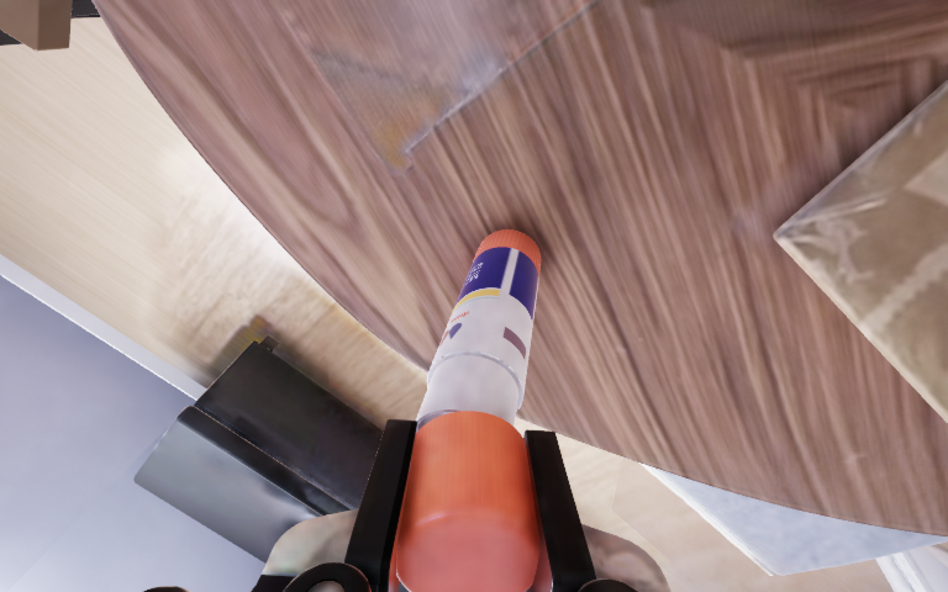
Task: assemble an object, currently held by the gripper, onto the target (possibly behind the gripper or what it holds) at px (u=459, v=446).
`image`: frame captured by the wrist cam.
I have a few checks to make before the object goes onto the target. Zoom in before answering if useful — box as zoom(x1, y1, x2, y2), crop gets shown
zoom(300, 302, 590, 592)
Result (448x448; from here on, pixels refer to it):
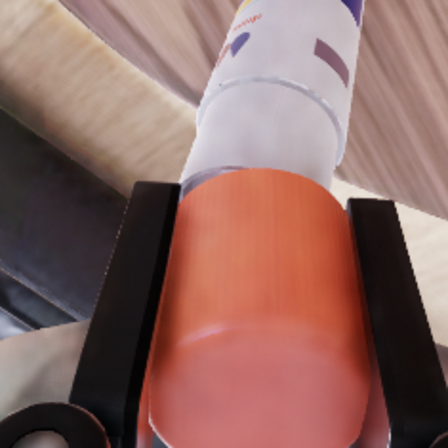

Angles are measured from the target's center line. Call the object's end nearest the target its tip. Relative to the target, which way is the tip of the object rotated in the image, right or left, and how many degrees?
Left, 10 degrees

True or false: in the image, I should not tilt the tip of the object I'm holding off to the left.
True

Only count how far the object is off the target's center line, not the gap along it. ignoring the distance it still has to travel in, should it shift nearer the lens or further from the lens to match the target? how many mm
further from the lens, 2.8 mm

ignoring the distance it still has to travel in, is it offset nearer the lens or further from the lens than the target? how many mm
nearer the lens, 2.8 mm

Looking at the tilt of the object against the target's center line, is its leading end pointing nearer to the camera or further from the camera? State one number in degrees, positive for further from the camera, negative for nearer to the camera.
9

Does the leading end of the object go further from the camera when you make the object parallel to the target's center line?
No
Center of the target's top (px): (246, 222)
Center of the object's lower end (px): (259, 240)
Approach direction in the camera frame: [0.18, -0.52, 0.83]
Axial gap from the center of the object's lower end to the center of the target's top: 4.7 mm
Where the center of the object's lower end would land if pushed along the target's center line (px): (265, 215)
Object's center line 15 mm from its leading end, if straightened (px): (236, 336)
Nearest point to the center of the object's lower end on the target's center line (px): (239, 247)
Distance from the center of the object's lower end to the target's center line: 3.7 mm
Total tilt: 13°
